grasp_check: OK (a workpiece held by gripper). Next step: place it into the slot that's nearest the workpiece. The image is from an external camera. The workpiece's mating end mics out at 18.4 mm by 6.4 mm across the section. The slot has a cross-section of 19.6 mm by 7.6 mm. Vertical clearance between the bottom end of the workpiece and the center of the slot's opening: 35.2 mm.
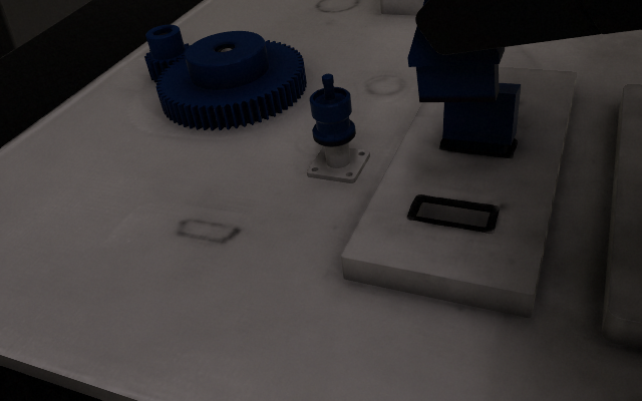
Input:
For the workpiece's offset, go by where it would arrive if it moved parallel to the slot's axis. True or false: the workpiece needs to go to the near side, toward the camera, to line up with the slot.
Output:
True
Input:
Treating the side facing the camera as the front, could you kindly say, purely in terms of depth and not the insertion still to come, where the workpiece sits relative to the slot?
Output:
Behind it
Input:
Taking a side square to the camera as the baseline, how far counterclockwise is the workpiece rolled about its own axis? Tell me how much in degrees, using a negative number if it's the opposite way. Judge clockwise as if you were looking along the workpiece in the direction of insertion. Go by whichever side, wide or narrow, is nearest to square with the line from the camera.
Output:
-12
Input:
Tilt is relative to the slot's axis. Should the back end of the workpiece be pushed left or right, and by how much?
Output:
Right, 5°
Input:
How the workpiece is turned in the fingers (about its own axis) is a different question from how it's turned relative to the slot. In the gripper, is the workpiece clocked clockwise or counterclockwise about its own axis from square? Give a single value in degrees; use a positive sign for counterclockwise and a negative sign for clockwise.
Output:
+2
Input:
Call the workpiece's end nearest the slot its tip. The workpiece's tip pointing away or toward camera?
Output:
toward
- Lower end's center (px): (459, 96)
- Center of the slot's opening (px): (452, 213)
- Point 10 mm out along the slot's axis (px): (453, 184)
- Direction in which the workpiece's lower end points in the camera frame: [0.18, 0.84, 0.51]
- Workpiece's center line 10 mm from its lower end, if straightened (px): (459, 59)
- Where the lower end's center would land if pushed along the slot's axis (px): (456, 207)
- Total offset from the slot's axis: 2.7 mm
